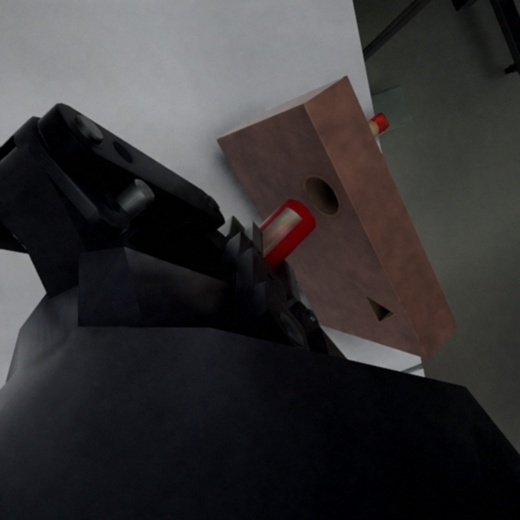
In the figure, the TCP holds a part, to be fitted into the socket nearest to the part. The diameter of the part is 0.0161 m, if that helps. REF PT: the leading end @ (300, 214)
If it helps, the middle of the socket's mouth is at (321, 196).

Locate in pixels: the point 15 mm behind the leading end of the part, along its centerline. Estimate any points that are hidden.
(276, 238)
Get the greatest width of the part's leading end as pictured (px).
40
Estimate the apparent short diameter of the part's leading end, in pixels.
19
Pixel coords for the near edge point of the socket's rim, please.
(331, 188)
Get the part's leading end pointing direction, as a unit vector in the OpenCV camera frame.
[0.66, -0.67, 0.34]
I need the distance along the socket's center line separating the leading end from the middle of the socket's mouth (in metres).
0.0116
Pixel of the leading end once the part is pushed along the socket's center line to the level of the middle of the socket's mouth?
(320, 199)
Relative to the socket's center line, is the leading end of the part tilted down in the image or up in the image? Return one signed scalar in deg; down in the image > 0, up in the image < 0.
-6
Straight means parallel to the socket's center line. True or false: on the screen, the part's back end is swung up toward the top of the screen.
False
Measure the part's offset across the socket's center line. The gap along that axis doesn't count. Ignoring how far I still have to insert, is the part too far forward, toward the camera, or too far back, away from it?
It's too far back.
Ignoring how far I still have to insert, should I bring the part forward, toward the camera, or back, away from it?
I should bring it forward.
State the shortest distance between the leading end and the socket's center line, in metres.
0.0023
